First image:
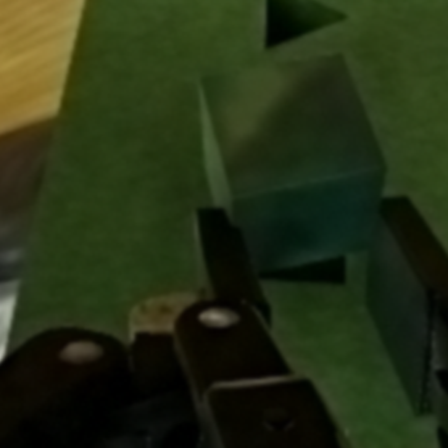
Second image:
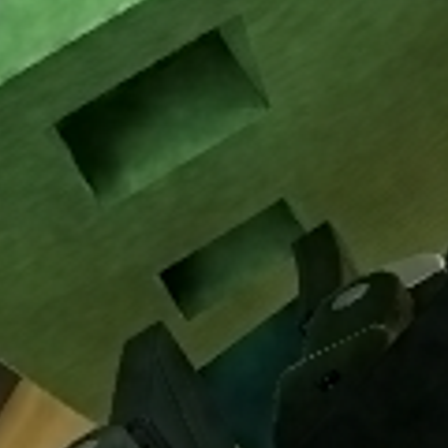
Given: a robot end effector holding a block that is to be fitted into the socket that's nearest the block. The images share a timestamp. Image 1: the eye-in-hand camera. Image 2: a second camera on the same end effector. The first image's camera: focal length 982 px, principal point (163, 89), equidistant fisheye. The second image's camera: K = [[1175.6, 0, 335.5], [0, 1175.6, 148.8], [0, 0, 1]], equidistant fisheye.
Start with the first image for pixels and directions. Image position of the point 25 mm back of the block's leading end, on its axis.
(290, 120)

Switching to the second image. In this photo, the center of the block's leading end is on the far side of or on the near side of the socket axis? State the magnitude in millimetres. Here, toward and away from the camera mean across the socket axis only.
Near side, 8.6 mm

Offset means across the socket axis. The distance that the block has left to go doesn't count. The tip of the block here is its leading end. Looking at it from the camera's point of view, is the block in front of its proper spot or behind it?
front

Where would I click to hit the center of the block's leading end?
(284, 333)

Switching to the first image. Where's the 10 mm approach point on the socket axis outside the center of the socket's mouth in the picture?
(285, 193)

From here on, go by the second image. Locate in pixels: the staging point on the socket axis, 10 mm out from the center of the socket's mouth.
(266, 306)

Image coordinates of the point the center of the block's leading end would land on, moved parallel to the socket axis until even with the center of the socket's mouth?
(228, 244)

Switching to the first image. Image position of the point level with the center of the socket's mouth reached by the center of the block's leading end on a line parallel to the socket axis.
(282, 257)

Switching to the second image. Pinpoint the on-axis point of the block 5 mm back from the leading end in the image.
(300, 358)

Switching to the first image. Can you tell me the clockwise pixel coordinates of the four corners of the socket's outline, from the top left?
(221, 161), (352, 168), (351, 284), (209, 276)

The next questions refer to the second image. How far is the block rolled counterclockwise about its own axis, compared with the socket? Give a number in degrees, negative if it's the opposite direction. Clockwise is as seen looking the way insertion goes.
17

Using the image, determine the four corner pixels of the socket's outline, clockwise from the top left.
(152, 277), (296, 189), (313, 244), (186, 321)

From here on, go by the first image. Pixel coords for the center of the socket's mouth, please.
(283, 220)

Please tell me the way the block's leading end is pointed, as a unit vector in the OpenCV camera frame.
[0.07, 0.65, 0.76]

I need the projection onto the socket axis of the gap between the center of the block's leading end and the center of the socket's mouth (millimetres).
18.4 mm

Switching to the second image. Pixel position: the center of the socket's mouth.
(238, 259)

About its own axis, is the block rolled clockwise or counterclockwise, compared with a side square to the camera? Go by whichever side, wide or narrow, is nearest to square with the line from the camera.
Counterclockwise

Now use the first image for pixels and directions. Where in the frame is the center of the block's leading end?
(286, 206)
